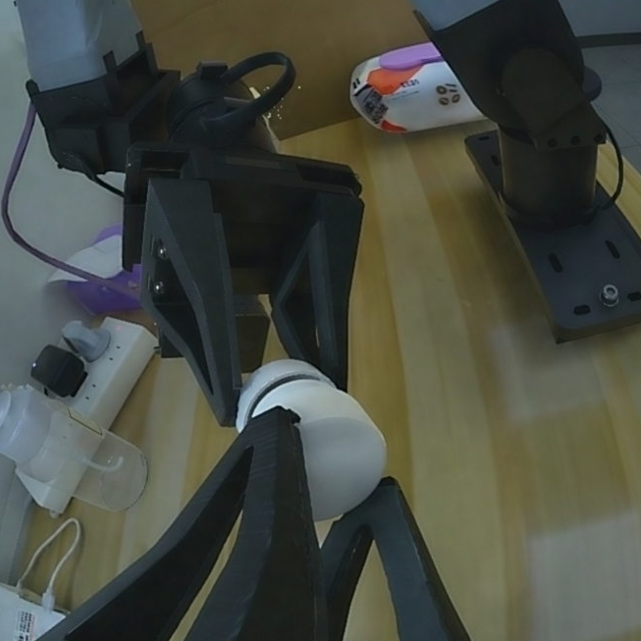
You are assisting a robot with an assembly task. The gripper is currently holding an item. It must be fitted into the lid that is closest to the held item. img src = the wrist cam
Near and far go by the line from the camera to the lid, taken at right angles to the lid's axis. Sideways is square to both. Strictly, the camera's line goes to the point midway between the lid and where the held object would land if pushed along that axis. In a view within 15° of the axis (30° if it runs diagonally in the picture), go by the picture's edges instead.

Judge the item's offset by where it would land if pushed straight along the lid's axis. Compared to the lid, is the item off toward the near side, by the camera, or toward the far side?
Toward the near side, 4.0 mm.

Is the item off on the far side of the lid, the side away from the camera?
No

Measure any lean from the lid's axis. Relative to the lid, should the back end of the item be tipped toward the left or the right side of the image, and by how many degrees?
Toward the right side, 9 degrees

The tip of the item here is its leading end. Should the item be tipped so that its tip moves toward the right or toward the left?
Its tip should move toward the left.
